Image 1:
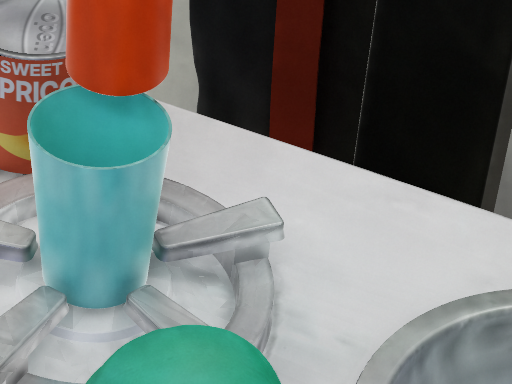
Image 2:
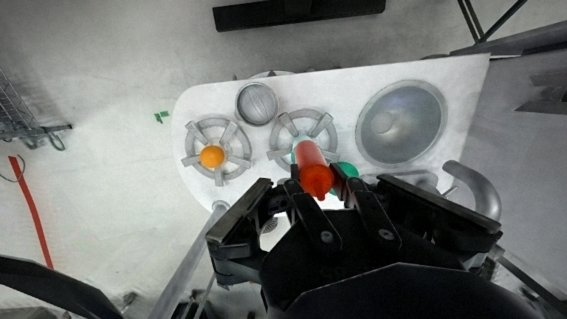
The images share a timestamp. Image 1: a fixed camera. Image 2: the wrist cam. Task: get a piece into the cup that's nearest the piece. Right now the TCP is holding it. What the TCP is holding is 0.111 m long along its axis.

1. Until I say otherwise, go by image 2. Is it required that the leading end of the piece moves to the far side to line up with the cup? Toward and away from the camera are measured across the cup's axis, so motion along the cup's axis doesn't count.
yes

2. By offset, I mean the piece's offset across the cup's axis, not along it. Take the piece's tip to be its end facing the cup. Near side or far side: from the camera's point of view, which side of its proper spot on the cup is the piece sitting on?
Near side

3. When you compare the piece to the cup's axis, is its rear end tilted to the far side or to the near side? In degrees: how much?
far side, 1 degree

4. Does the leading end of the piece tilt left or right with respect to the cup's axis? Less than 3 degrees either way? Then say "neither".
neither
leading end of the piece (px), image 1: x=117, y=66
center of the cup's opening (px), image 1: x=100, y=124
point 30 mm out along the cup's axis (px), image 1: x=102, y=50
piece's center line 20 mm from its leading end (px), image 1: x=119, y=17
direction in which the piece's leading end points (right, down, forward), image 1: [-0.08, 0.77, 0.64]
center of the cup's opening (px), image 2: x=306, y=157
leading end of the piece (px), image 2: x=306, y=151
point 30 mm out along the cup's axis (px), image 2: x=309, y=164
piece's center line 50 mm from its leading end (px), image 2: x=311, y=166
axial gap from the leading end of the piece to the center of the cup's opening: 14.7 mm
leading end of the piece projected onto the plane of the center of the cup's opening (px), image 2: x=305, y=148
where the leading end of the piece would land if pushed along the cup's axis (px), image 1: x=115, y=102

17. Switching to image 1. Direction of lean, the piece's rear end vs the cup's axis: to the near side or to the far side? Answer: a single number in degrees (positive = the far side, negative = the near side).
-1
